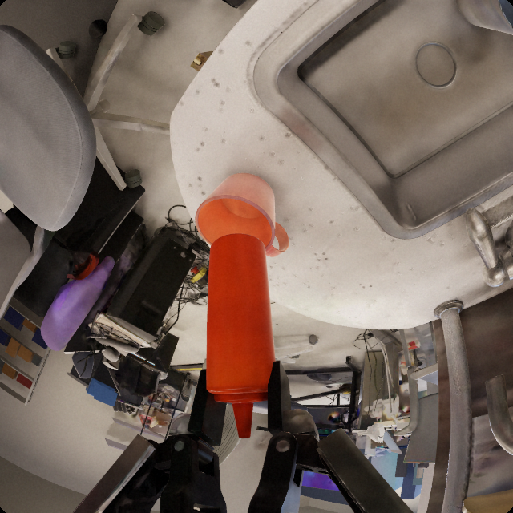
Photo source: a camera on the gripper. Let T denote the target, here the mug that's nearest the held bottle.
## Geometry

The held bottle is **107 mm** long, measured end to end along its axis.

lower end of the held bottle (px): (237, 247)
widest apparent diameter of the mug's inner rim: 76 px
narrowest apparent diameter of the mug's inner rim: 53 px
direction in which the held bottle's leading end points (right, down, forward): [-0.06, -0.84, 0.53]
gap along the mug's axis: 19.4 mm
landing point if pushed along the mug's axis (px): (244, 226)
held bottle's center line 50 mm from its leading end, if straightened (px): (213, 319)

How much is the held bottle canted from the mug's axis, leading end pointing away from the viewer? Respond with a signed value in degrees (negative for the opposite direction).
-3

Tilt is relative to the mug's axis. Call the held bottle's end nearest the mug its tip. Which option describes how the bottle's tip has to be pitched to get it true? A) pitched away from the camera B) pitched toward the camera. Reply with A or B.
A

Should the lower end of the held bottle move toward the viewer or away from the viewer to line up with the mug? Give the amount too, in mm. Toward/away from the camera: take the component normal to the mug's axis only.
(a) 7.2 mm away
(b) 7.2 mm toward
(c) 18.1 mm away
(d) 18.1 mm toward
a

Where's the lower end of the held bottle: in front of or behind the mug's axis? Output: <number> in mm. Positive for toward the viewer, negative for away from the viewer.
7.2

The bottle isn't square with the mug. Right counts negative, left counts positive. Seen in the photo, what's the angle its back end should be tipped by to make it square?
16°
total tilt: 17 degrees
